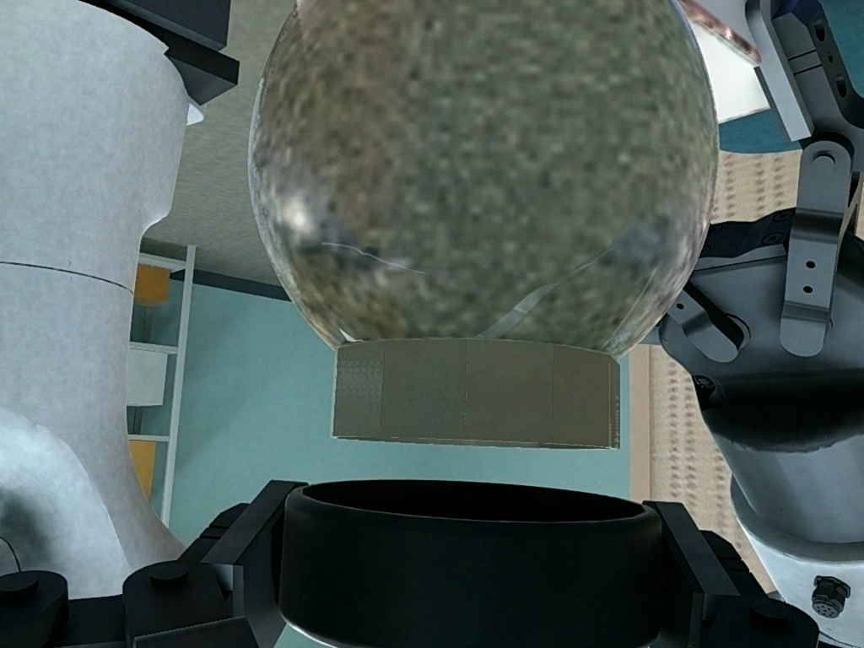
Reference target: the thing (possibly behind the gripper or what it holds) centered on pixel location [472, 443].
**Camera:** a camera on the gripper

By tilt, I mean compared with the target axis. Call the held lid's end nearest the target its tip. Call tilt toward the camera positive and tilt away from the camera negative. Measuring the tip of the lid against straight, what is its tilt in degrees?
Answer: +4°
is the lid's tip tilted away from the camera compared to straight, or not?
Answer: no
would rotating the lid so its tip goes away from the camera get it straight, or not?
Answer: yes
